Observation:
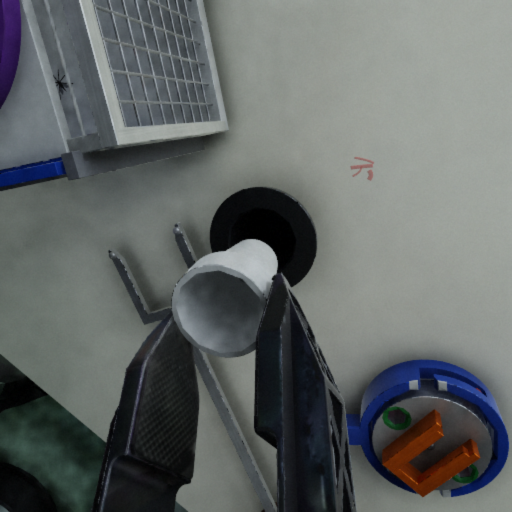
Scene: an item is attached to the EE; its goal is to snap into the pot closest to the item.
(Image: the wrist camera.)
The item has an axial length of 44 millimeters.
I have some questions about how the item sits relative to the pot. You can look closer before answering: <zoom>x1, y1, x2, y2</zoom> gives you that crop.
<zoom>190, 140, 380, 330</zoom>
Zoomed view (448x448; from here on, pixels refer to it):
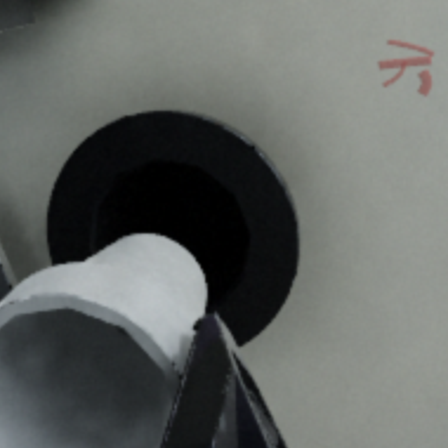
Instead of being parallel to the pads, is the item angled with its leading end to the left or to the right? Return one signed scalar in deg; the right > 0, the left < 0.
1
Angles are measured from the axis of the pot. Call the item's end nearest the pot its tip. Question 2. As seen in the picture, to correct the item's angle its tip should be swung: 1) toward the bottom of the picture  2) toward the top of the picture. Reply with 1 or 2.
1
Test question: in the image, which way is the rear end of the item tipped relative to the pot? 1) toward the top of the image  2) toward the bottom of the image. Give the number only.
2
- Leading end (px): (149, 288)
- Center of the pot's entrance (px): (168, 241)
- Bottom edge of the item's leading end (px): (150, 342)
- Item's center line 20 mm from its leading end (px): (118, 335)
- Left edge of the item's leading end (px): (93, 283)
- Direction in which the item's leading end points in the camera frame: [0.24, -0.35, 0.91]
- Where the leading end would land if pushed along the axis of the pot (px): (181, 251)
